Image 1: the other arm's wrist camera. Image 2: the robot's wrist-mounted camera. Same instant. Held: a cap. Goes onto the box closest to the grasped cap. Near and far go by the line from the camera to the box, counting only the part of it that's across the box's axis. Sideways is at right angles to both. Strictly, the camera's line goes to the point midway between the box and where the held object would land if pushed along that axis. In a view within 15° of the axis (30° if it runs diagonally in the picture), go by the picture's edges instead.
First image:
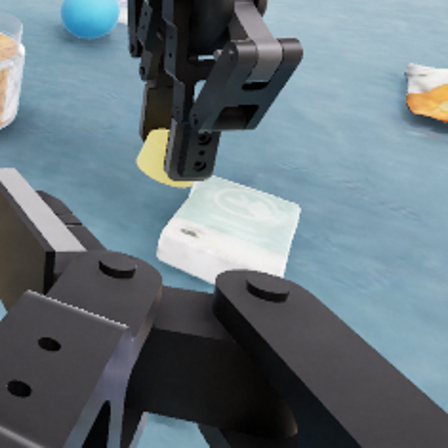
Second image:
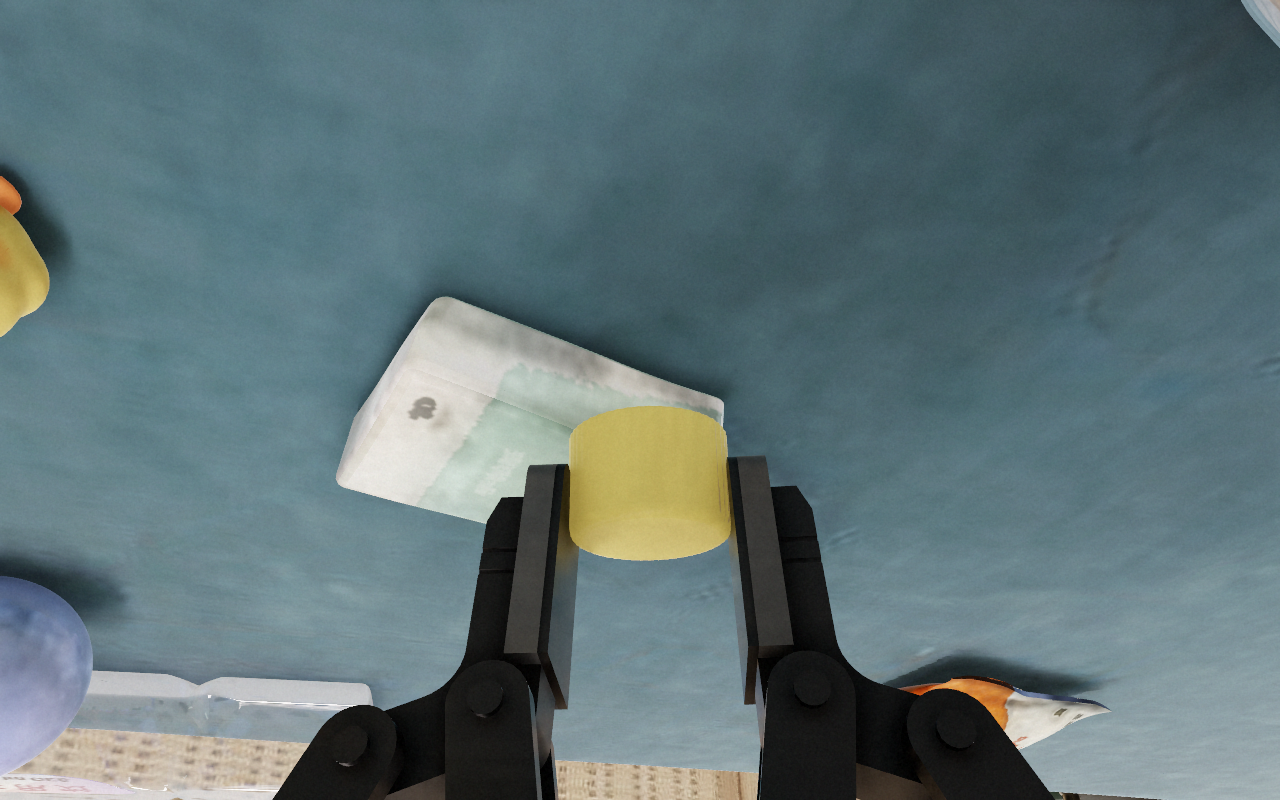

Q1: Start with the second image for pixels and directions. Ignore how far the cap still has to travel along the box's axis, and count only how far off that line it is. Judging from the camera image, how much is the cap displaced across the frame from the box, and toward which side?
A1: 24.9 mm toward the right
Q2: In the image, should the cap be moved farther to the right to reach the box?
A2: No
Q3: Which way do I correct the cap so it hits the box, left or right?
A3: left
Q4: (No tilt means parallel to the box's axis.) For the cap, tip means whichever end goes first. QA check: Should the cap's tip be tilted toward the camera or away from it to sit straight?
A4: The tip should be tilted 10° away from the camera.
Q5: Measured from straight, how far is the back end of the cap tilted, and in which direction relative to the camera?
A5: 10°, away from the camera
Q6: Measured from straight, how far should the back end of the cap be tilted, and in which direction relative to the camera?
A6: 10°, toward the camera
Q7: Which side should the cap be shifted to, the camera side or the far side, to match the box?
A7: The far side, 29.4 mm.
